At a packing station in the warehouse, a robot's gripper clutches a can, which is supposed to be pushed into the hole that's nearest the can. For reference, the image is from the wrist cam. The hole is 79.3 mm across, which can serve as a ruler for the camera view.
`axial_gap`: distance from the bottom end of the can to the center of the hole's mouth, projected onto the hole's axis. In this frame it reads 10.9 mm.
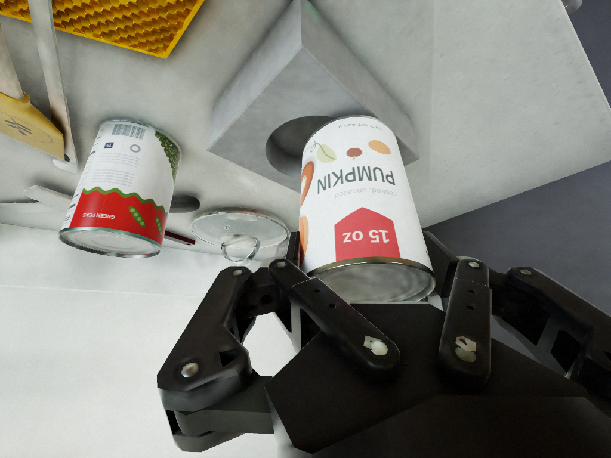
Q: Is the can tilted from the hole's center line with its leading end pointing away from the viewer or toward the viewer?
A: Away
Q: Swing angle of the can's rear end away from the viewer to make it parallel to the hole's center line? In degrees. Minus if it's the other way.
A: +12.4
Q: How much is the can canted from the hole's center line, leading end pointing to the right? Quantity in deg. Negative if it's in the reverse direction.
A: +0.8
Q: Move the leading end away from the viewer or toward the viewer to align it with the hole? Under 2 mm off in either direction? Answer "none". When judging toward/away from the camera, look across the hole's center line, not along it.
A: Away
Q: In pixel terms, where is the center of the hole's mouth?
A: (312, 152)
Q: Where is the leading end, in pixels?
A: (348, 157)
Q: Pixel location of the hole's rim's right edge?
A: (361, 147)
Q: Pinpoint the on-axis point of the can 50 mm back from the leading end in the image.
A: (354, 205)
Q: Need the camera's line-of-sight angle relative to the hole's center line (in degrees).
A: 51.1 degrees
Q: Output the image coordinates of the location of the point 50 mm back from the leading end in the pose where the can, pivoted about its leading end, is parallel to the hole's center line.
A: (354, 214)
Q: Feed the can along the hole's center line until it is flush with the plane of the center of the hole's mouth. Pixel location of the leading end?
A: (347, 146)
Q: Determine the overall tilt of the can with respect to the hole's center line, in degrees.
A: 12.4 degrees
